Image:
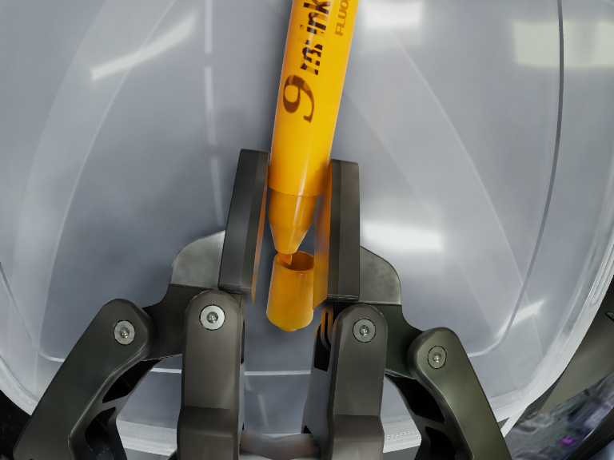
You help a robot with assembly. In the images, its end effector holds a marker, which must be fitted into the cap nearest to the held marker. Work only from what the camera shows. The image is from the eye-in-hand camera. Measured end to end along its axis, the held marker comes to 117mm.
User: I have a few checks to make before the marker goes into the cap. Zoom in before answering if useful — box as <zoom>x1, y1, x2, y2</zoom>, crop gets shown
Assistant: <zoom>230, 150, 390, 310</zoom>
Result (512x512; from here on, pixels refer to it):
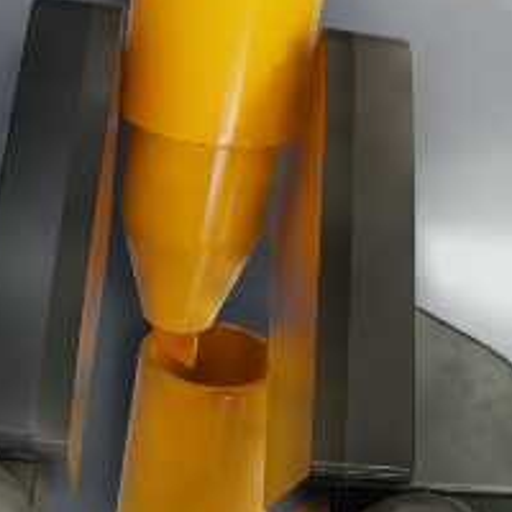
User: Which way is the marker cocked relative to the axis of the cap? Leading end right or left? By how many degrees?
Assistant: Left, 2°
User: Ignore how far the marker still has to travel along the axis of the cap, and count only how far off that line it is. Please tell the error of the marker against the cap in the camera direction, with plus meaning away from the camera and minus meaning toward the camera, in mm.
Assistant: -6 mm
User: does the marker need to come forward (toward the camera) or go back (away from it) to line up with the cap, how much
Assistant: back, 6 mm
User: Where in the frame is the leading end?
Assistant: (177, 361)
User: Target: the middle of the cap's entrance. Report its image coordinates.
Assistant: (212, 354)
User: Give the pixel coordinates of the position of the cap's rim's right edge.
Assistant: (274, 361)
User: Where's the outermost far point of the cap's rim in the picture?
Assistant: (215, 325)
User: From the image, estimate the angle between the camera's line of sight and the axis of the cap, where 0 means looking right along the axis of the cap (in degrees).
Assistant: 60°
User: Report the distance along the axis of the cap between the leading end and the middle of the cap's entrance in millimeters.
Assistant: 2 mm
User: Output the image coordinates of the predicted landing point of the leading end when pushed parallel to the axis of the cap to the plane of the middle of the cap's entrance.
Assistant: (174, 379)
